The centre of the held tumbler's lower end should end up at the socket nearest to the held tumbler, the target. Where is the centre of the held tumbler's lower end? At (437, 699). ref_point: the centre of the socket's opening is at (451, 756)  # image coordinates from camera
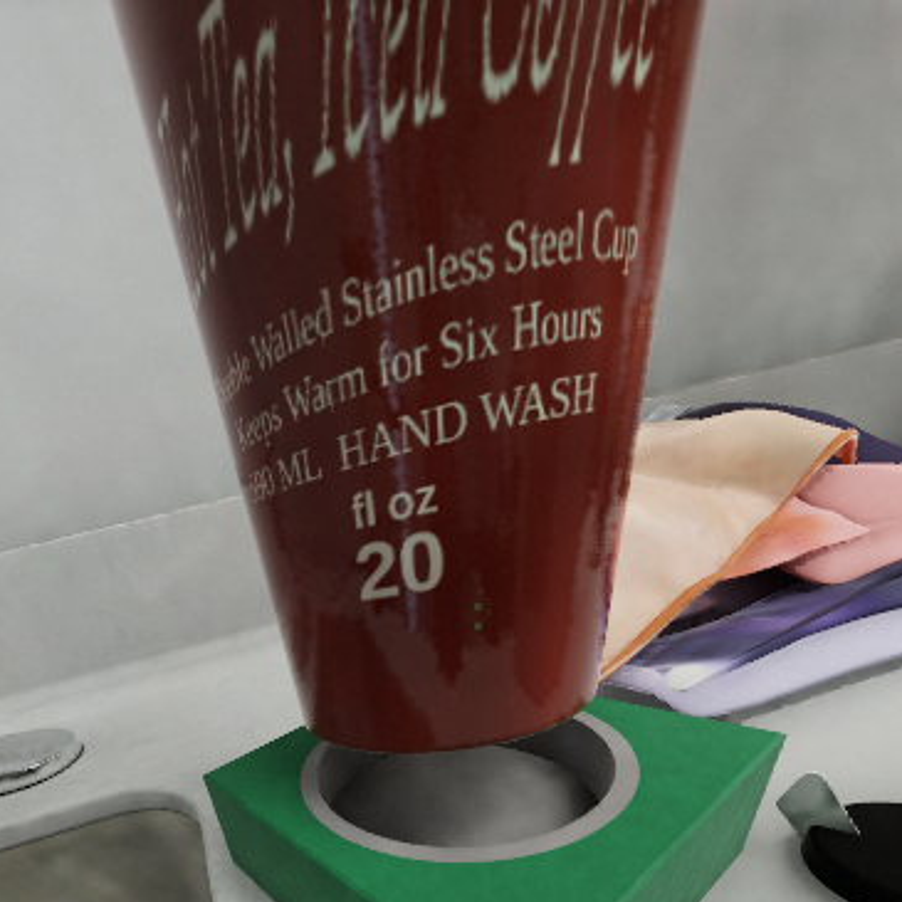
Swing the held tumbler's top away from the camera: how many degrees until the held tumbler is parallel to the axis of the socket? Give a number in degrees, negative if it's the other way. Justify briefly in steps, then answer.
If it were straight, the held tumbler would be seen about 66° from end-on
It's seen about 72° from end-on
Its top leans 72 - 66 = 6° away from the camera, so its bottom points toward the camera
Final answer: -6

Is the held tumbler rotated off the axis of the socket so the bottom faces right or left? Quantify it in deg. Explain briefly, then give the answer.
Bottom at (437, 699)
50 mm back along its center line: (421, 470)
If it were straight, that would be at (427, 468)
The difference has a component of 6.1 px left
At about 5.19 px/mm, that's 6.1 / 5.19 = 1.2 mm
Its top leans asin(1.2 / 50) = 1° that way, so its bottom points right
Final answer: 1° right

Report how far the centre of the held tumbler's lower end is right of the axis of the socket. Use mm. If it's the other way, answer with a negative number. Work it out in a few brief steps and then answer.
Bottom at (437, 699), socket at (451, 756)
Gap along the axis ≈ 15.0 mm
Pushed straight in, it lands at (439, 751)
Its miss has a component of 12.2 px left
Scale that way ≈ 3.92 px/mm
Offset = 12.2 / 3.92 = 3.1 mm
Final answer: -3.1

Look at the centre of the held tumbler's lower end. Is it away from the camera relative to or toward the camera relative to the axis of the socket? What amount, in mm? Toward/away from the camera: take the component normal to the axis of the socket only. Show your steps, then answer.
Bottom at (437, 699), socket at (451, 756)
Gap along the axis ≈ 15.0 mm
Pushed straight in, it lands at (439, 751)
Its miss has a component of 6.3 px away from the camera
Scale that way ≈ 1.89 px/mm
Offset = 6.3 / 1.89 = 3.3 mm
Final answer: 3.3 mm away

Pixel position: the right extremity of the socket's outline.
(610, 748)

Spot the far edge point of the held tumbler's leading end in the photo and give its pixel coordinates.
(437, 664)

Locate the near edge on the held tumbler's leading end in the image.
(437, 756)

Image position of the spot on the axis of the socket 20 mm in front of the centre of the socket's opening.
(449, 685)

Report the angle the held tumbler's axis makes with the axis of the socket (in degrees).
6
